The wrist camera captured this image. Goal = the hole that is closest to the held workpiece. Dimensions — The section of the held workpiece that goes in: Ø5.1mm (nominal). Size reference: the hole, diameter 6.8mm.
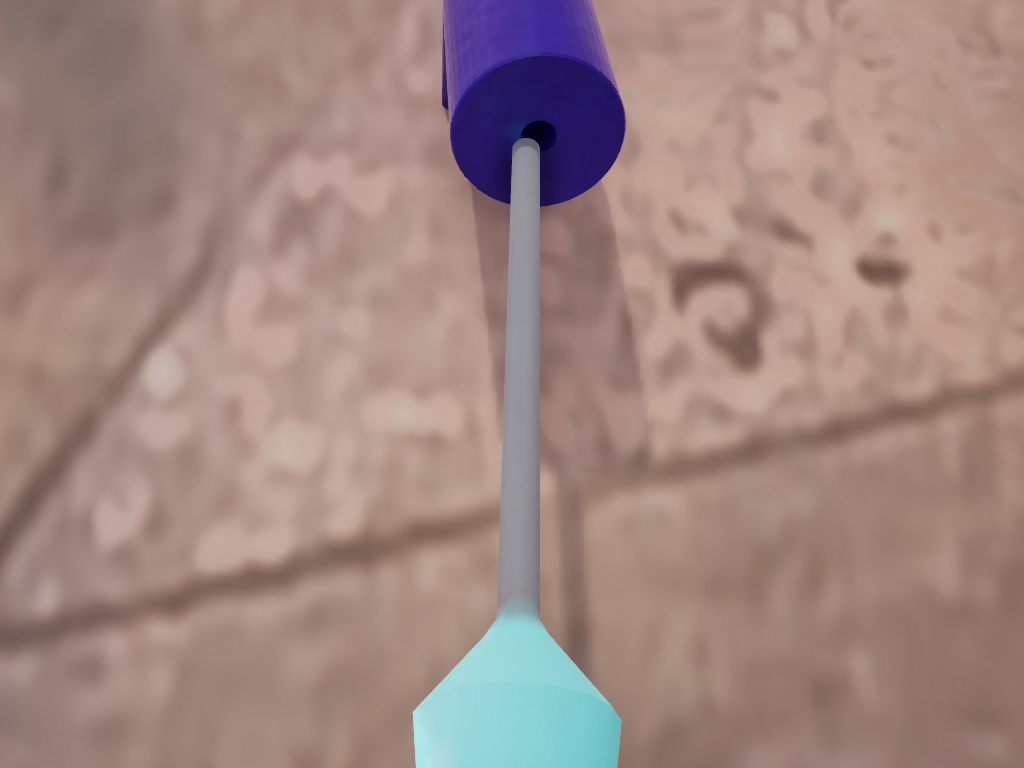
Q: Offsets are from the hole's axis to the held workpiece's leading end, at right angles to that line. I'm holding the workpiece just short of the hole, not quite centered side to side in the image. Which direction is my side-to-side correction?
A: Rightward.
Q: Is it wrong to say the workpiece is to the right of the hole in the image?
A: Yes
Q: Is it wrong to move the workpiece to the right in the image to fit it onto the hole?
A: No
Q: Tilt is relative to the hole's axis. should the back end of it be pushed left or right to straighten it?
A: right
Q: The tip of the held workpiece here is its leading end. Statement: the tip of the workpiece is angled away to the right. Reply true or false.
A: true
